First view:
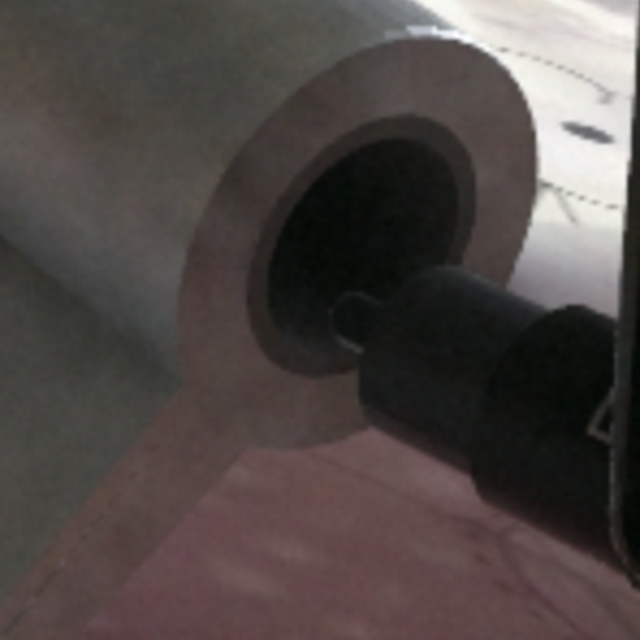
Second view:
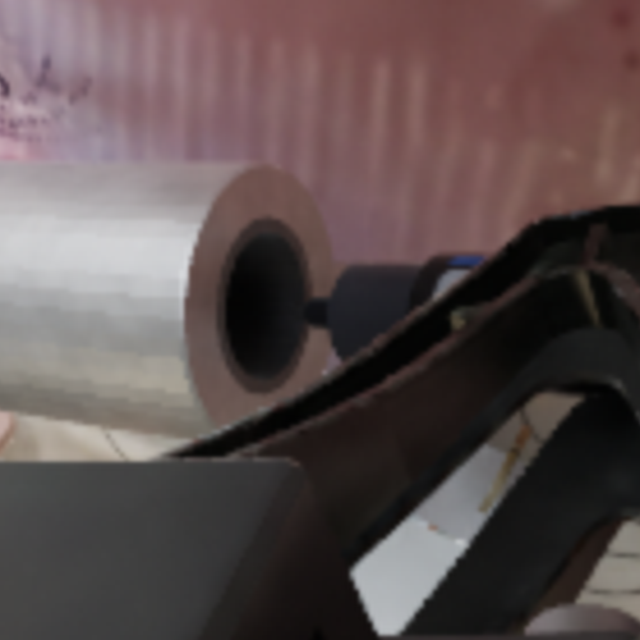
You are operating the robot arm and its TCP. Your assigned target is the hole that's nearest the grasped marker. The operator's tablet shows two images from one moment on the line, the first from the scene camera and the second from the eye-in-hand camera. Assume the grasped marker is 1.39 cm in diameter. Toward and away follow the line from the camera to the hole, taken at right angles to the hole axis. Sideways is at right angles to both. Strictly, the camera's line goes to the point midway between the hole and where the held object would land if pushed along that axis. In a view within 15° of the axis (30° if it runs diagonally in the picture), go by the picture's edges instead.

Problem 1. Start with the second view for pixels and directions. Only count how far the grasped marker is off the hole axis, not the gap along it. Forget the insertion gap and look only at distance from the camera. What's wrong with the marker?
Too far from the camera.
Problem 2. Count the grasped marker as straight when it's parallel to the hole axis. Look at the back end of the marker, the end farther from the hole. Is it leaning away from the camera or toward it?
Toward it
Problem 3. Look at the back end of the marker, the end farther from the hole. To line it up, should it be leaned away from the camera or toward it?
Away
